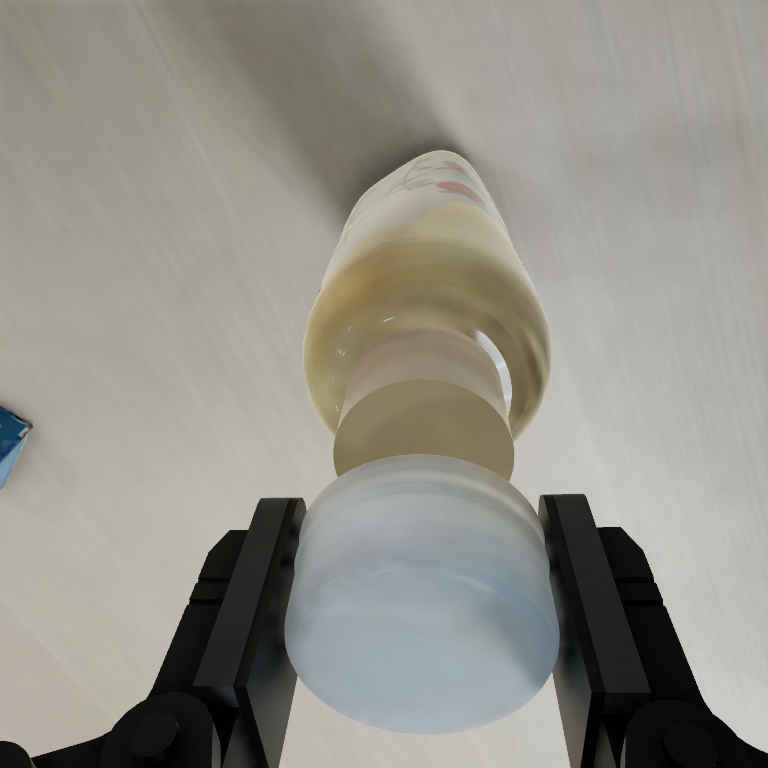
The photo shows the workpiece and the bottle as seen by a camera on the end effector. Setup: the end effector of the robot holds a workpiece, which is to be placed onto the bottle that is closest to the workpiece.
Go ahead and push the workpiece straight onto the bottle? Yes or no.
No. Swing the workpiece's rear end 3° to the near side, pivoting on its leading end. Move the workpiece 4.2 mm to the near side. Then guide it straight on.
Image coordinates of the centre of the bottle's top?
(422, 459)
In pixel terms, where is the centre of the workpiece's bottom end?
(420, 551)
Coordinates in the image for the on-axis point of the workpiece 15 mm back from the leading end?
(420, 625)
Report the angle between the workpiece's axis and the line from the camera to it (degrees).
45
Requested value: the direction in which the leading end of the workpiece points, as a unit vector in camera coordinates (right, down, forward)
[0.06, -0.51, 0.86]
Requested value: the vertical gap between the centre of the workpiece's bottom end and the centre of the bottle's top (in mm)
21.2
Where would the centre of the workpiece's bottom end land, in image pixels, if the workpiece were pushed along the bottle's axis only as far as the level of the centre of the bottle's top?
(423, 477)
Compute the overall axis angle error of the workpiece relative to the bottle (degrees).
3
